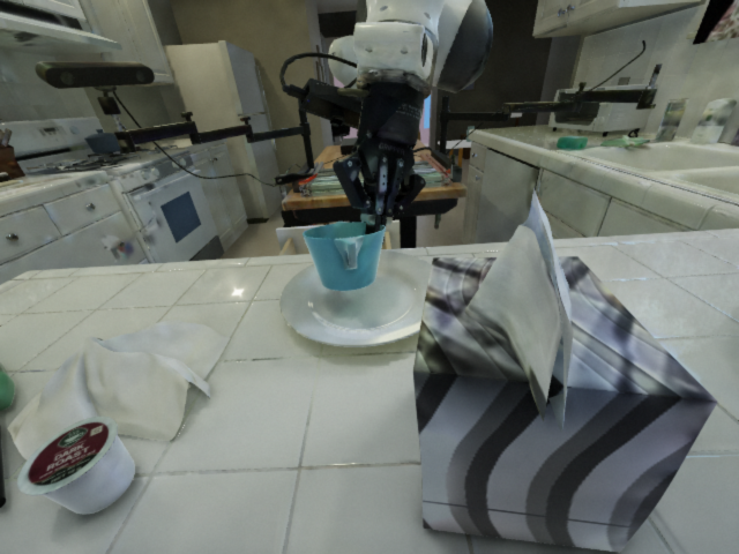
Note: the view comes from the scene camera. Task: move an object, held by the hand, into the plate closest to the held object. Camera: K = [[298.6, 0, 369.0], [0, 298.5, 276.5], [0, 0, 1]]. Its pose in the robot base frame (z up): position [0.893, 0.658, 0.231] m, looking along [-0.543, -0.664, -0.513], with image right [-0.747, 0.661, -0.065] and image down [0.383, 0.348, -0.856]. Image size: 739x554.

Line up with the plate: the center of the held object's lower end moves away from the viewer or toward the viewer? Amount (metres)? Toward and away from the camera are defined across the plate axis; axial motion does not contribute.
Can't tell exactly from this view: somewhere between 0.006 m toward and 0.006 m away. I'd look again from closer, or from another side.
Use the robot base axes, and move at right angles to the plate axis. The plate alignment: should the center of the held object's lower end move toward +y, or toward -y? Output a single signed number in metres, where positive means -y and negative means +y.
-0.009
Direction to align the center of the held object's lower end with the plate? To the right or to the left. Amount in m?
0.018 m right
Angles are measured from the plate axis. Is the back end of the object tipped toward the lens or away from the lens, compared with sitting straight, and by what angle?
Away from the lens, 11°
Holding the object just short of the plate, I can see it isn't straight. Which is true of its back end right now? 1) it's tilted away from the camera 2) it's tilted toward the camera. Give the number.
1
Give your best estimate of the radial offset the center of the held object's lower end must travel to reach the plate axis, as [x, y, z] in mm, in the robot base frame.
[-15.3, 8.8, 0.0]
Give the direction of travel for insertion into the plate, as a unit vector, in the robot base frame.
[0.00, 0.00, -1.00]
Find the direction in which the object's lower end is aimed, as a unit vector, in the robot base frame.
[0.12, 0.15, -0.98]
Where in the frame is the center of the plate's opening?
(363, 286)
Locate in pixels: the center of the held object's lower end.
(348, 281)
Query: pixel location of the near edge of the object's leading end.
(349, 291)
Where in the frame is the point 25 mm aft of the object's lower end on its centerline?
(347, 262)
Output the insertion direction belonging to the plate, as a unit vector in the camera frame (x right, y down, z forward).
[0.07, 0.86, 0.51]
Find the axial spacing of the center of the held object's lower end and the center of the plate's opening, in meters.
0.011
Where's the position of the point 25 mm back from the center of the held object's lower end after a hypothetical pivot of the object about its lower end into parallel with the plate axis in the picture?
(346, 264)
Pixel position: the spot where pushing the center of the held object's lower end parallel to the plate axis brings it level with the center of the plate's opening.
(349, 289)
